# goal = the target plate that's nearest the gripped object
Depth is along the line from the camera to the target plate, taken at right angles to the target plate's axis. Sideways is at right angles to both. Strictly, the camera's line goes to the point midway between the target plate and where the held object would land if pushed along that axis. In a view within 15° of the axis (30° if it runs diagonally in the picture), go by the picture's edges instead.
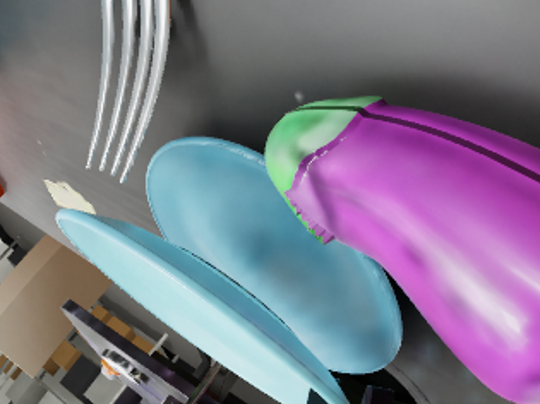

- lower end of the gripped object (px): (226, 300)
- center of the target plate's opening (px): (258, 270)
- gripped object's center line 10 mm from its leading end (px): (204, 330)
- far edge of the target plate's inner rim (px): (226, 306)
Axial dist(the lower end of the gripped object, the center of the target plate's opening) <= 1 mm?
no
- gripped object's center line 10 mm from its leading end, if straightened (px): (203, 327)
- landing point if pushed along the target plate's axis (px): (271, 250)
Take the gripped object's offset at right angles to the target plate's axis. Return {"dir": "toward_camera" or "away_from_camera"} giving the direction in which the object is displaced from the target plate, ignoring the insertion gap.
{"dir": "toward_camera"}
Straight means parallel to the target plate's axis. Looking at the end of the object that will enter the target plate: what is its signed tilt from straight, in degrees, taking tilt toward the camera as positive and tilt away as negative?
9°
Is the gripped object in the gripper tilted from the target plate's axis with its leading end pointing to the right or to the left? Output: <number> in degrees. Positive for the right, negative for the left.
-4
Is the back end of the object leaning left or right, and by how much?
Right, 4°
